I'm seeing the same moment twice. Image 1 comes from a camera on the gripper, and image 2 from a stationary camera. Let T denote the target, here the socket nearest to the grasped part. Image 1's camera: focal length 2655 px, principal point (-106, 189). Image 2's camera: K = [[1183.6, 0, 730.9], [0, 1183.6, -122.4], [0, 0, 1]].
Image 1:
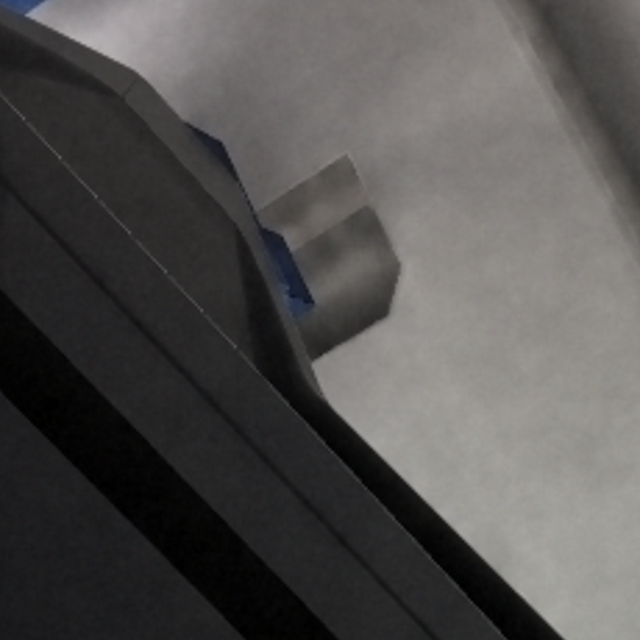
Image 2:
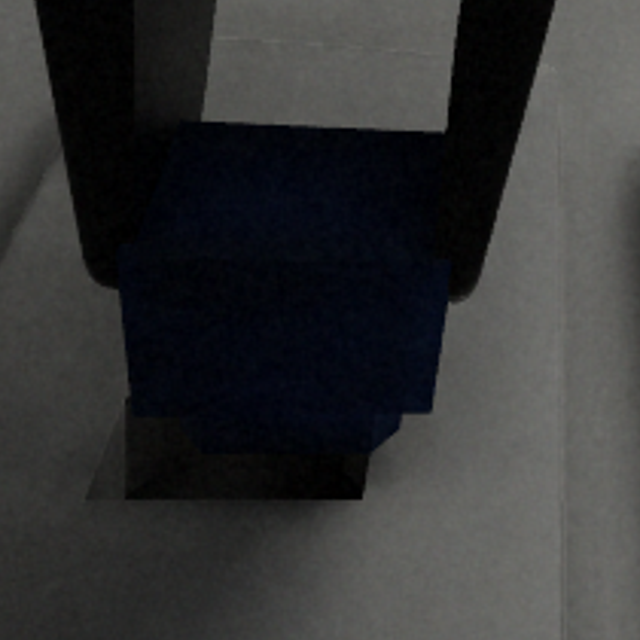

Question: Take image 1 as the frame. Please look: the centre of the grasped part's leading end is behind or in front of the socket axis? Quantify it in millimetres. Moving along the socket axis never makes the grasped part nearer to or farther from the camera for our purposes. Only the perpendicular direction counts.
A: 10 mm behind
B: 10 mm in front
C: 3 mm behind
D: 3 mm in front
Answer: C
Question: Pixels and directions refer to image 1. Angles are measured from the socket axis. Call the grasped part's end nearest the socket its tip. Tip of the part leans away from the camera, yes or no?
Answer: No
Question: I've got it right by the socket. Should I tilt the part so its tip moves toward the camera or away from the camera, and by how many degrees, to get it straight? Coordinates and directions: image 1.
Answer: Tip away from the camera, 4°
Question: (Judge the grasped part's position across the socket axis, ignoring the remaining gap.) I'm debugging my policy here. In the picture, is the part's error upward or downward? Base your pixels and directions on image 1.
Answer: Downward
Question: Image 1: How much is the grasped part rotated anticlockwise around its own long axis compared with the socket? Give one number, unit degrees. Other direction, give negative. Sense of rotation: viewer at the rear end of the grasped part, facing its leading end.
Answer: +1
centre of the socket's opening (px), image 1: (263, 297)
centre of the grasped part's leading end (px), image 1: (198, 319)
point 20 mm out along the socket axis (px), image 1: (126, 262)
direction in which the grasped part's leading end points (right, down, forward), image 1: [0.59, 0.24, 0.77]
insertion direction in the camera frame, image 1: [0.56, 0.15, 0.82]
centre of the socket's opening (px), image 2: (244, 434)
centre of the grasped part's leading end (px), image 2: (296, 407)
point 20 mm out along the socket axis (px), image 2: (250, 250)
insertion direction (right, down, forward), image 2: [-0.20, 0.88, 0.43]
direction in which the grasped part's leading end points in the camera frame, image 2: [-0.21, 0.82, 0.53]
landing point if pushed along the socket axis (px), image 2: (294, 435)
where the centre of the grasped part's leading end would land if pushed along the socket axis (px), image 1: (219, 324)
